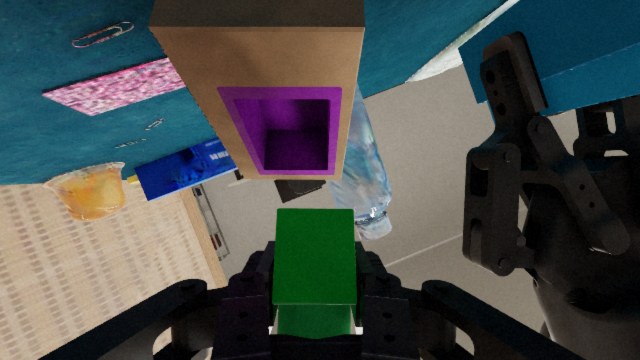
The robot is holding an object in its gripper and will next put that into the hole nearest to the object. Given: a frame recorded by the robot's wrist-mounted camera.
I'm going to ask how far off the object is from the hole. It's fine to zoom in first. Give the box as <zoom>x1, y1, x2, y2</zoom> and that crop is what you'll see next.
<zoom>100, 10, 450, 360</zoom>
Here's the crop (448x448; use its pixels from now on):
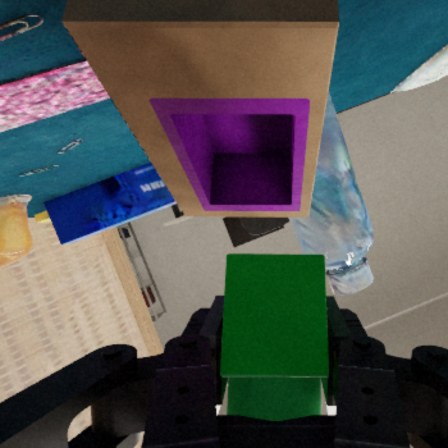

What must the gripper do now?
Shift the object 12.9 mm to the left and 21.3 mm nearer to the camera. Then slide it straight in.

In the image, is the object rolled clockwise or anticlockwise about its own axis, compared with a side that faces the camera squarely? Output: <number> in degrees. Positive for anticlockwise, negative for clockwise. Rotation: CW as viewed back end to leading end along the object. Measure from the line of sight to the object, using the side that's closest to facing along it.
-0.2
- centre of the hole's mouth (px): [243, 169]
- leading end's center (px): [275, 276]
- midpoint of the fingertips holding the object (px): [274, 327]
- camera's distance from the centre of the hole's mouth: 14.8 cm
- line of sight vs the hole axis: 62.4 degrees
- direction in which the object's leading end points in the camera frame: [0.00, -0.93, 0.36]
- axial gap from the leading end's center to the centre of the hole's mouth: 34.1 mm
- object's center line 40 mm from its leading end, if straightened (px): [273, 389]
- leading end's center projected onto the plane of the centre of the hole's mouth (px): [276, 194]
